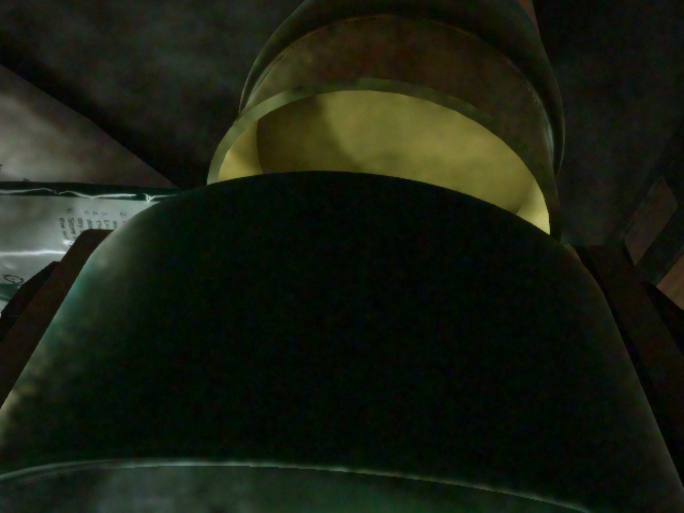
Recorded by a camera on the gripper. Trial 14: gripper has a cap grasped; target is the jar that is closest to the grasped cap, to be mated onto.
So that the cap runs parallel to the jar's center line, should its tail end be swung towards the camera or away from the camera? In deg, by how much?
4° away
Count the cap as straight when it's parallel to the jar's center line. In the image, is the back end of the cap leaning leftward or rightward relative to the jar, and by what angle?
Rightward, 8°
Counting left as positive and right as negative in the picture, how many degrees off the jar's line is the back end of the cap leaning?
-8°
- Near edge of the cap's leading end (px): x=379, y=173
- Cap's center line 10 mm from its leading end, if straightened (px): x=319, y=452
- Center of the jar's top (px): x=371, y=244
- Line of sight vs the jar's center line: 47°
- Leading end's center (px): x=337, y=378
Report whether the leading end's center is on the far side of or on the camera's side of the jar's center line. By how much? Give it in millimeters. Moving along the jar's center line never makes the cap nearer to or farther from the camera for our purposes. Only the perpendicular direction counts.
0.6 mm to the camera's side
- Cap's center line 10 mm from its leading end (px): x=332, y=452
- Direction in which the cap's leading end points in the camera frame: [0.06, -0.71, 0.70]
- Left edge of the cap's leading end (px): x=86, y=349
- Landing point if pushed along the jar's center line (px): x=369, y=241
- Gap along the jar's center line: 26.6 mm
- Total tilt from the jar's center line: 9°
